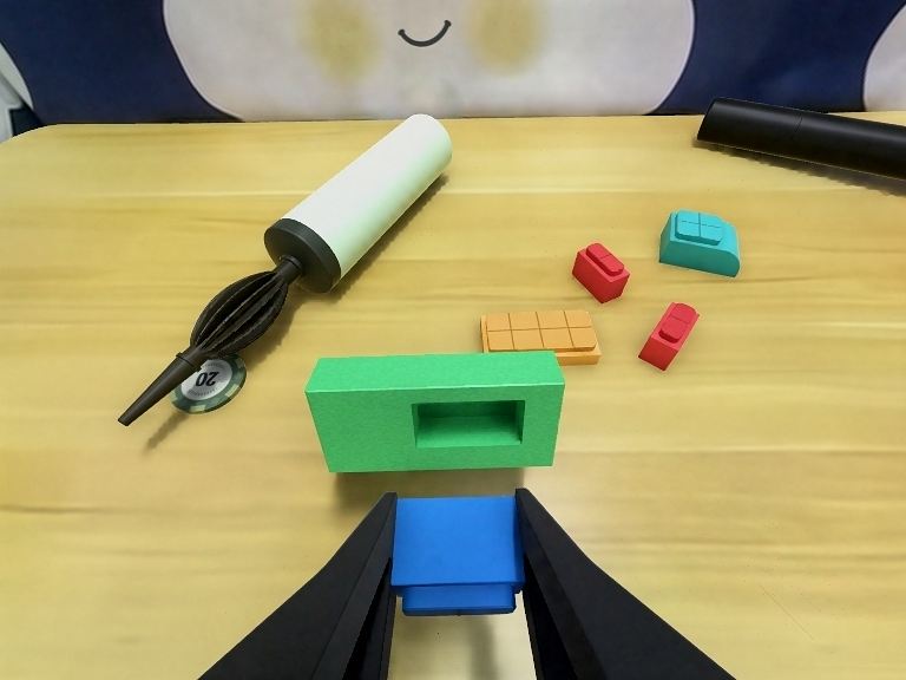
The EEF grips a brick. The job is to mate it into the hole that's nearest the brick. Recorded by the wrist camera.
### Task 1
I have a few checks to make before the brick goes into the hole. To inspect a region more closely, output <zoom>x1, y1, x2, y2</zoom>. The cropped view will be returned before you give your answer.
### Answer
<zoom>370, 380, 660, 670</zoom>
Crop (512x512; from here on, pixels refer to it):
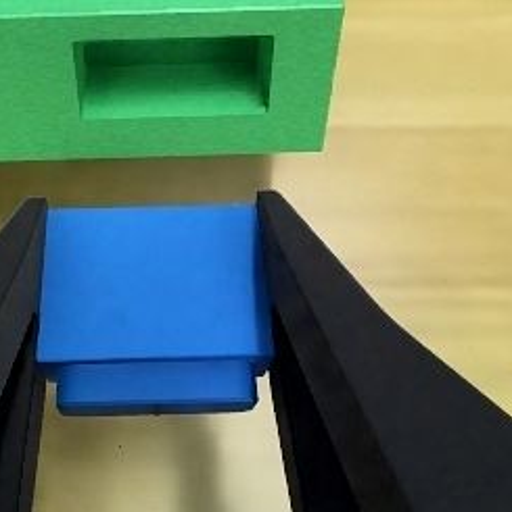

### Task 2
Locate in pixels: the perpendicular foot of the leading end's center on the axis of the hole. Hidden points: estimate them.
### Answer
[182, 217]

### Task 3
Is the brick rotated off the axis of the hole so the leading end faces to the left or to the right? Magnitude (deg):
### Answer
0°

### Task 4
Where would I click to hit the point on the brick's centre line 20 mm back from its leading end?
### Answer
[156, 376]

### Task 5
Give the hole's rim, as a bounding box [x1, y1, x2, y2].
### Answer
[71, 34, 275, 119]

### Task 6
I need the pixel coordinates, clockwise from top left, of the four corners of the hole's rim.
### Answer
[71, 41], [275, 34], [267, 113], [80, 119]

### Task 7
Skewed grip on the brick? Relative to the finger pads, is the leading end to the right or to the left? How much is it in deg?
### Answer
0°

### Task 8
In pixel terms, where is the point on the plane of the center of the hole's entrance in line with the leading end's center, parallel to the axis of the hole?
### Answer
[149, 86]

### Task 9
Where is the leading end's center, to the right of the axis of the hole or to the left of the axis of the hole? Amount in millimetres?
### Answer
Left, 4.6 mm

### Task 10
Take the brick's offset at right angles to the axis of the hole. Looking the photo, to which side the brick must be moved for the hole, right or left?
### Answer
Right

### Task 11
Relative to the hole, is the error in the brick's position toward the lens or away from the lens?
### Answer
Away from the lens

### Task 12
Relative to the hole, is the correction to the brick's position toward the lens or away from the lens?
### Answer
Toward the lens

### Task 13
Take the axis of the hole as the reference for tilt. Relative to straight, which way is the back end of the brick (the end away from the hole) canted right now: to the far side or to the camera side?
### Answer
Far side

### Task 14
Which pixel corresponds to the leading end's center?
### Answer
[152, 224]

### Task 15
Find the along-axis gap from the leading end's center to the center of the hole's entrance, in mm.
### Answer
29.2 mm
